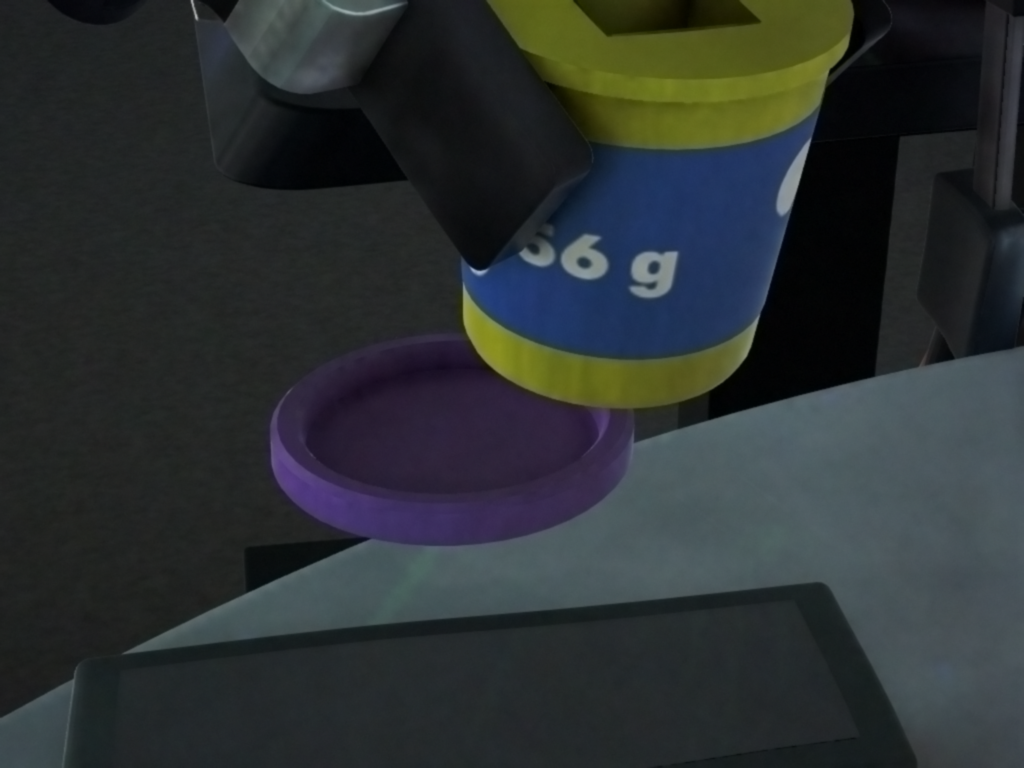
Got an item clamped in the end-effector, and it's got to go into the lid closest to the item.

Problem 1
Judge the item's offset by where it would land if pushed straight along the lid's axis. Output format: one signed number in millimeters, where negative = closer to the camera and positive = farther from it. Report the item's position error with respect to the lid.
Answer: -13
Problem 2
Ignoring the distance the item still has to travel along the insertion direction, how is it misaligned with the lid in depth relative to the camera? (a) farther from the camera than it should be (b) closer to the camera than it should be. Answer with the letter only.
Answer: b
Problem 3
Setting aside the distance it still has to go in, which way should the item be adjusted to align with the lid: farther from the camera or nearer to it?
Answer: Farther
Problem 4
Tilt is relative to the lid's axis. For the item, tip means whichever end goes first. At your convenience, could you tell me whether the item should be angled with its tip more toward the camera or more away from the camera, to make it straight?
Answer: Toward
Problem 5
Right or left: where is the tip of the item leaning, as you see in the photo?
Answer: left
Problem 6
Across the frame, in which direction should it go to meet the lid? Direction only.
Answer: left
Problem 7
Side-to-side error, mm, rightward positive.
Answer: 21 mm
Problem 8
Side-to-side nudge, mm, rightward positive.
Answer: -21 mm
